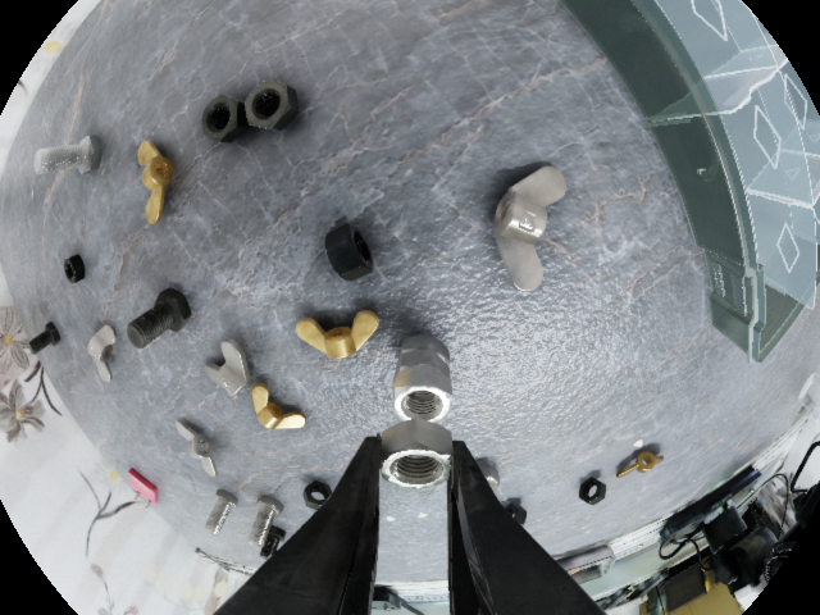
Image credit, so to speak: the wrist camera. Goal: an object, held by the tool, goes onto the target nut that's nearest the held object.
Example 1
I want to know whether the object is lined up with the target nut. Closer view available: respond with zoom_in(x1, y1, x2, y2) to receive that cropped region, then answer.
zoom_in(310, 310, 490, 490)
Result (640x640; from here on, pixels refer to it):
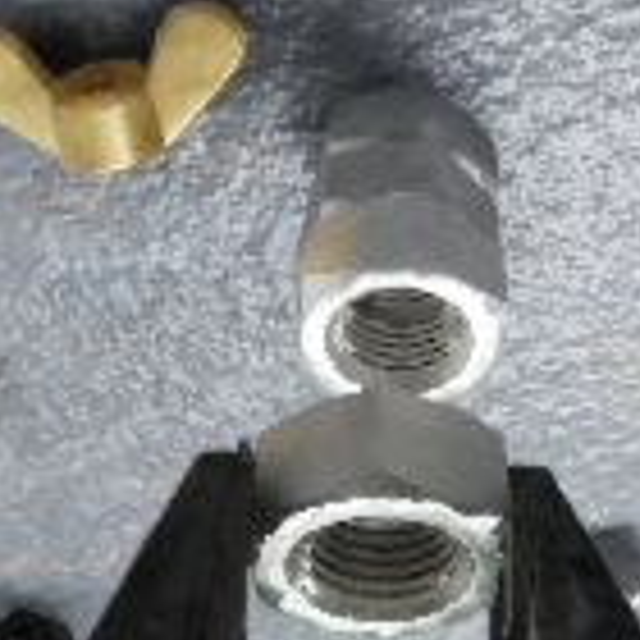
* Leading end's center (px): (380, 470)
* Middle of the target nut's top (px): (397, 343)
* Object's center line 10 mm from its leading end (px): (380, 548)
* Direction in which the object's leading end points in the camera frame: [0.02, -0.40, 0.92]
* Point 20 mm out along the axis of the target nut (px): (393, 472)
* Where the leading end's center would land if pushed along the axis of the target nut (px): (386, 333)

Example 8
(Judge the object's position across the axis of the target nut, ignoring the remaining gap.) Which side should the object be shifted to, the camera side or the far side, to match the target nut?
The far side, 1.4 mm.

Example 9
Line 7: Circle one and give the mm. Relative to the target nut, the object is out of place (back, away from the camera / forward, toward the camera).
Forward, toward the camera, 1.4 mm

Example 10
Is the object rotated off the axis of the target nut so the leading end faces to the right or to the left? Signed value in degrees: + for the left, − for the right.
1
